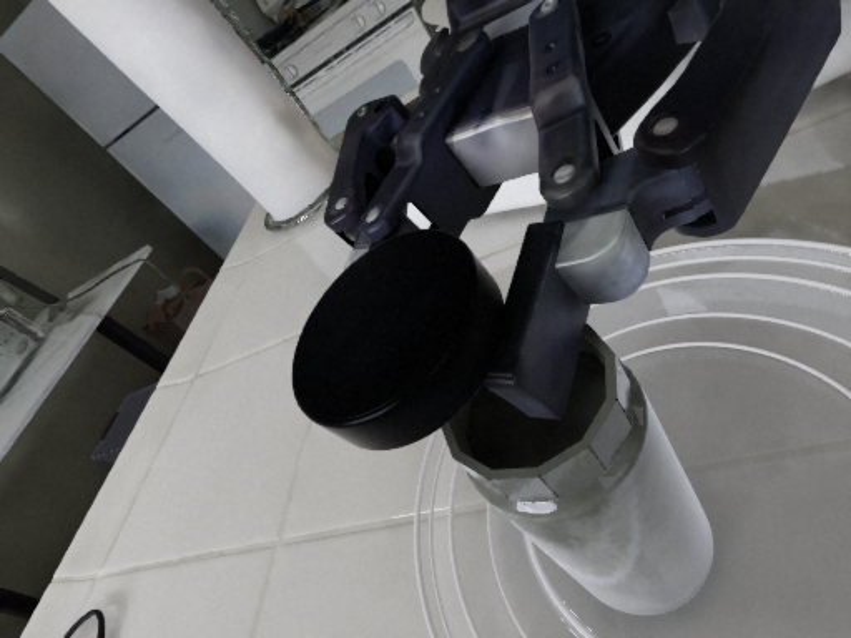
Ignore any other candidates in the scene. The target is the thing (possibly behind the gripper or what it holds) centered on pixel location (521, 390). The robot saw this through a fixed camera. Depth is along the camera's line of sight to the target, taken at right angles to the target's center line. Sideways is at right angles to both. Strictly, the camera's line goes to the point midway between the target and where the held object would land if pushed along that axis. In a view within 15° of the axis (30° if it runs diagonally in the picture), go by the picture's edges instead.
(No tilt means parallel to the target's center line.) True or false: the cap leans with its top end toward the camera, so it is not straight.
True
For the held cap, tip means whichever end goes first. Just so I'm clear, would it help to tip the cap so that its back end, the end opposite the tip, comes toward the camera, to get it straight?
No
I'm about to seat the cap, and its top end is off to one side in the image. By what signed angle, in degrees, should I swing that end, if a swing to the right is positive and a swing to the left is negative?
5°
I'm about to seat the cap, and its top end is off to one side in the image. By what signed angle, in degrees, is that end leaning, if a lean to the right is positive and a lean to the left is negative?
-5°
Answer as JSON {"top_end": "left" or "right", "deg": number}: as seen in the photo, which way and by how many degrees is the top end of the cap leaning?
{"top_end": "left", "deg": 5}
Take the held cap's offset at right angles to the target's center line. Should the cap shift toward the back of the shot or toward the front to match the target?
Toward the front
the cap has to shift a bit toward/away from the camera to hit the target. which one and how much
toward, 14 mm
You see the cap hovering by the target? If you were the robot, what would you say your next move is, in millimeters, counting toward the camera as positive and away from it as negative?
+14 mm
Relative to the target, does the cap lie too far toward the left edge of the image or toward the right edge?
It lies too far toward the left edge.
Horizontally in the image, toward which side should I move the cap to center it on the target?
The right.
